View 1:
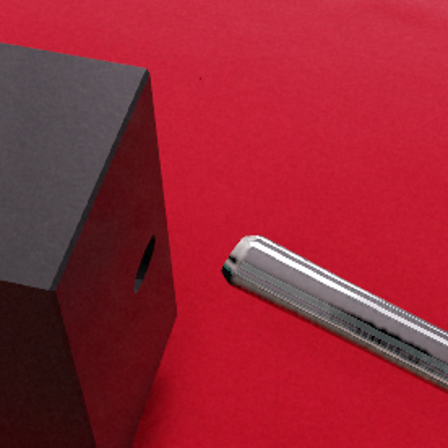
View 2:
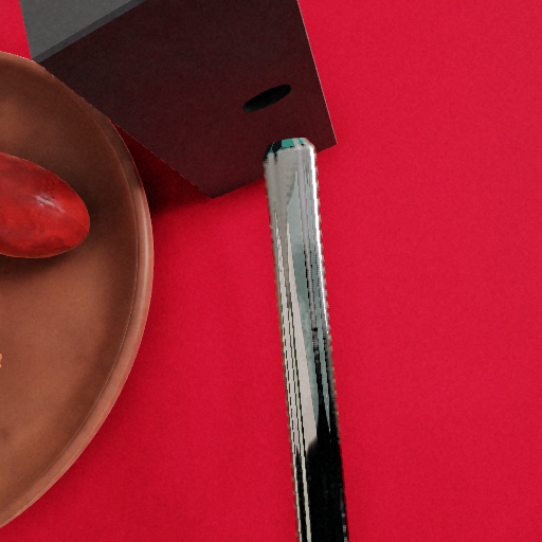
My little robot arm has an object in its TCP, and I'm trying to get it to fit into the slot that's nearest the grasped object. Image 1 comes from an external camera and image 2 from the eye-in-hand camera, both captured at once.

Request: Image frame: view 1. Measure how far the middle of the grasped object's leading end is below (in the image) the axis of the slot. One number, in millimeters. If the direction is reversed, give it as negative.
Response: -4.5

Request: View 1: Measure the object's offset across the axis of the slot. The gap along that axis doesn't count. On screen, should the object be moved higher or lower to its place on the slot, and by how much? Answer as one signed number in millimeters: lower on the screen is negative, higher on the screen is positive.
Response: -4.5 mm

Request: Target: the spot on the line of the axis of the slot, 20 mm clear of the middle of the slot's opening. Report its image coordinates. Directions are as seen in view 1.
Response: x=259, y=287

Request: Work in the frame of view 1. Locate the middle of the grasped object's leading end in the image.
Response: x=233, y=253

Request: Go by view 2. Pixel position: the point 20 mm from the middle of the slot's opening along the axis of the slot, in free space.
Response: x=295, y=177

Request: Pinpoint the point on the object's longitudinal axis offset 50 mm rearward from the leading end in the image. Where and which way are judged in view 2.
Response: x=307, y=403

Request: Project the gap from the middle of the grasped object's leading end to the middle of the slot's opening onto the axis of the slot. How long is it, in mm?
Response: 15.2 mm

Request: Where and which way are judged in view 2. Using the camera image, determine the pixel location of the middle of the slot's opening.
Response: x=266, y=98

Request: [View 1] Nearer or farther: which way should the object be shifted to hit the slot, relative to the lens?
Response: Farther

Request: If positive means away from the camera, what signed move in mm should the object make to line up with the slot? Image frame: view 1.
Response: +4.2 mm

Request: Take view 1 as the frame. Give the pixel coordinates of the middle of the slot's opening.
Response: x=144, y=263

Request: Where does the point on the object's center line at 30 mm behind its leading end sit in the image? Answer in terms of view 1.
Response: x=398, y=340

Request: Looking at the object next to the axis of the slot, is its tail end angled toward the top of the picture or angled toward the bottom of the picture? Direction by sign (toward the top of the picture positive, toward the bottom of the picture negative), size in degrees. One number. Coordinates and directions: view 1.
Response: -16

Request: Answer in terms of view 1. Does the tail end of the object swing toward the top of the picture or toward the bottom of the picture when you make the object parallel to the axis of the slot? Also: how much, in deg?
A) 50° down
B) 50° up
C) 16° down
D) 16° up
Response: D

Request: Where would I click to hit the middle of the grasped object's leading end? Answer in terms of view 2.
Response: x=288, y=142

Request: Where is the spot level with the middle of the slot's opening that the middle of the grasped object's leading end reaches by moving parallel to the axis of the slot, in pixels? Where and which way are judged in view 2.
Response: x=264, y=79

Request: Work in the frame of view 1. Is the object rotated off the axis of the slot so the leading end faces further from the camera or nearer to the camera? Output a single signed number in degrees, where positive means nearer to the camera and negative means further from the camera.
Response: -5

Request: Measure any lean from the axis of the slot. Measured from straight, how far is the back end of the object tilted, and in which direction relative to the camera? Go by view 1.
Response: 5°, toward the camera

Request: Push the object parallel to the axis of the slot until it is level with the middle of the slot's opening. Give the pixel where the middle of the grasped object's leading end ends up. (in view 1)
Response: x=144, y=235

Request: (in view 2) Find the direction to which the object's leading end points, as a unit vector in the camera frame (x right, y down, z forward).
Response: [-0.07, -0.99, 0.10]

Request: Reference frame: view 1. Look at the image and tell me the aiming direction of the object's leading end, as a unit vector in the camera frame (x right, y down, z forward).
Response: [-0.86, -0.44, 0.26]
